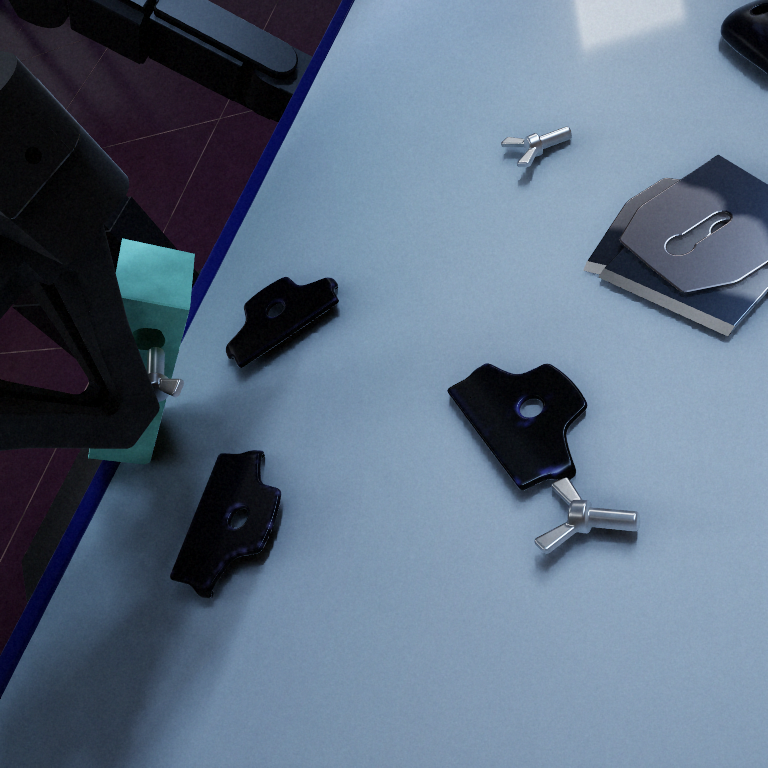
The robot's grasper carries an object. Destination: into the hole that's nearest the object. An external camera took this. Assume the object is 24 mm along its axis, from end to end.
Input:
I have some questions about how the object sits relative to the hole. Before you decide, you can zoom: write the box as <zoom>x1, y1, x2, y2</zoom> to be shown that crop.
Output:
<zoom>90, 290, 230, 430</zoom>
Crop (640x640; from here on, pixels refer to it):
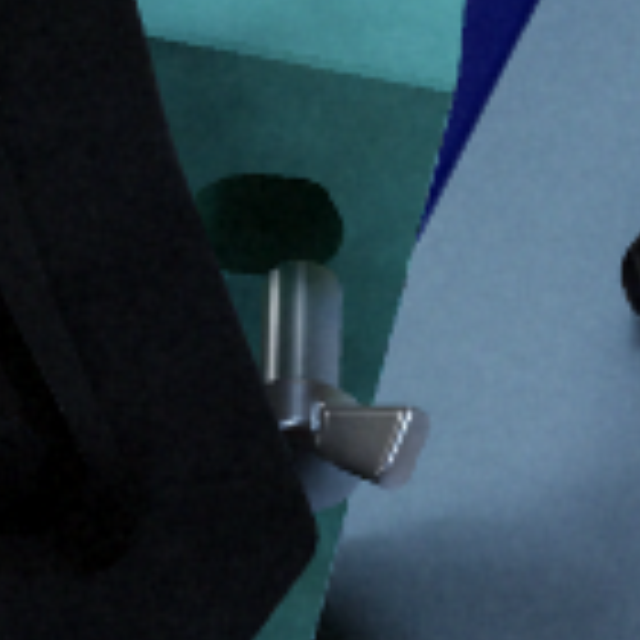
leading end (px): (301, 282)
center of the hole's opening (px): (265, 226)
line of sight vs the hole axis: 48.0 degrees
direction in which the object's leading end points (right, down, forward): [-0.18, -0.74, 0.65]
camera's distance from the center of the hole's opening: 22.7 cm
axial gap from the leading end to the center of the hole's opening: 4.7 mm
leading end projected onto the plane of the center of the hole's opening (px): (308, 228)
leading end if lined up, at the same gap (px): (258, 280)
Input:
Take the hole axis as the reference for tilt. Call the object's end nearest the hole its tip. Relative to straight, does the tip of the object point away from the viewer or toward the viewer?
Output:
away
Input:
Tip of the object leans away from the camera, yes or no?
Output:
Yes
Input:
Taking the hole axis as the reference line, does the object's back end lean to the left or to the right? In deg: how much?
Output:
3.5 degrees right
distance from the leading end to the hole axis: 2.6 mm
